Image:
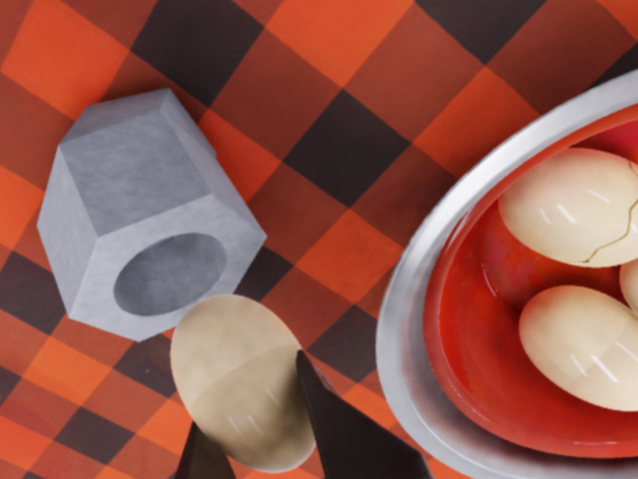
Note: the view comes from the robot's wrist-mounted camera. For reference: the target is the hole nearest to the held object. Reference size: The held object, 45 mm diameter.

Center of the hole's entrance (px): [171, 277]
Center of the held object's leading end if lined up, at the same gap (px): [188, 309]
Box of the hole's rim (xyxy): [113, 232, 226, 316]
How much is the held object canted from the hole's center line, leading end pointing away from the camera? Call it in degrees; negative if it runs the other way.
-13.5
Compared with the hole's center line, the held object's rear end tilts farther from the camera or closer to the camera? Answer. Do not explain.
Farther
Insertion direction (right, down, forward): [-0.41, -0.72, 0.56]
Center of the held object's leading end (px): [198, 304]
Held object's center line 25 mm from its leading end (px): [234, 362]
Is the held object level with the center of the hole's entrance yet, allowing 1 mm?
No
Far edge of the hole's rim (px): [186, 305]
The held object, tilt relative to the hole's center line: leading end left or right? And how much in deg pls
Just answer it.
4.5° left
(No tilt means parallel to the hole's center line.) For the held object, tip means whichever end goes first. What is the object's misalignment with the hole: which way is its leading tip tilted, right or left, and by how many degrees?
Left, 4.5 degrees
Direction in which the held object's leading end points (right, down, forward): [-0.51, -0.79, 0.34]
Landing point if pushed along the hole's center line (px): [181, 272]
